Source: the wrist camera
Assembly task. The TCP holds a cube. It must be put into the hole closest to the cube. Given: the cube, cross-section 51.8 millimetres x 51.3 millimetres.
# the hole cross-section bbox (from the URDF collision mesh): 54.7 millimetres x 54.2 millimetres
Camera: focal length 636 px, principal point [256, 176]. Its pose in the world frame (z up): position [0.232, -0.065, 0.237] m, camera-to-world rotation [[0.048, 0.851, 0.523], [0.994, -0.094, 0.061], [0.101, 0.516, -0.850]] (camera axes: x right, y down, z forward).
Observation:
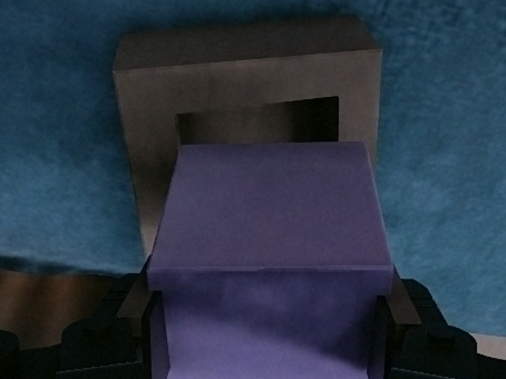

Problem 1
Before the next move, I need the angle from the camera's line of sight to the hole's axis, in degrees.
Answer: 32°
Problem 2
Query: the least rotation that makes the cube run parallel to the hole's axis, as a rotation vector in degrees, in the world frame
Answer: [-8, -1, 0]
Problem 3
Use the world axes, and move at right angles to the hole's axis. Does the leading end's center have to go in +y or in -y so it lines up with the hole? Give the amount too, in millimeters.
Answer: -y, 0.2 mm
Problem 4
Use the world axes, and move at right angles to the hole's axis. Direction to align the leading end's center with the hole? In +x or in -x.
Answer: +x
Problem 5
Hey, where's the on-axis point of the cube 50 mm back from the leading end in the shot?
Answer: [266, 349]
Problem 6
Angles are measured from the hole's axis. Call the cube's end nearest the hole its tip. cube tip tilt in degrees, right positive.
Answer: 8
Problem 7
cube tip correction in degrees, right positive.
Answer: -8
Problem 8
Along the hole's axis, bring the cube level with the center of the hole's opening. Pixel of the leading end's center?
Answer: [258, 161]
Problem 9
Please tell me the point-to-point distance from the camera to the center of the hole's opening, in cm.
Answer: 21.6 cm
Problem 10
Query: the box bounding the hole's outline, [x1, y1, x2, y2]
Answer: [169, 96, 339, 248]
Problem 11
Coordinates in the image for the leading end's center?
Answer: [270, 217]
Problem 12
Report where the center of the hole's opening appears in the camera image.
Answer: [258, 176]
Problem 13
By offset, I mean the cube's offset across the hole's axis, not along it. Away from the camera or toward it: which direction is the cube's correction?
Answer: Away from the camera.
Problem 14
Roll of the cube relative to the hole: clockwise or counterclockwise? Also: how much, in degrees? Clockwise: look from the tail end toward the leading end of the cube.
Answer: clockwise, 2°
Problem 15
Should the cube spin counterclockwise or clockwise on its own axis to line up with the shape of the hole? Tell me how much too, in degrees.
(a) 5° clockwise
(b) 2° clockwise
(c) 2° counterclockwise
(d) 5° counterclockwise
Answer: c
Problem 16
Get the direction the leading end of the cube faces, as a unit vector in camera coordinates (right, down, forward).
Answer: [0.04, -0.53, 0.84]
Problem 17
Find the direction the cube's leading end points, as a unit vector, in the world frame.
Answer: [-0.01, 0.14, -0.99]
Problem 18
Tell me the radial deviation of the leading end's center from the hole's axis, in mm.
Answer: 6.0 mm
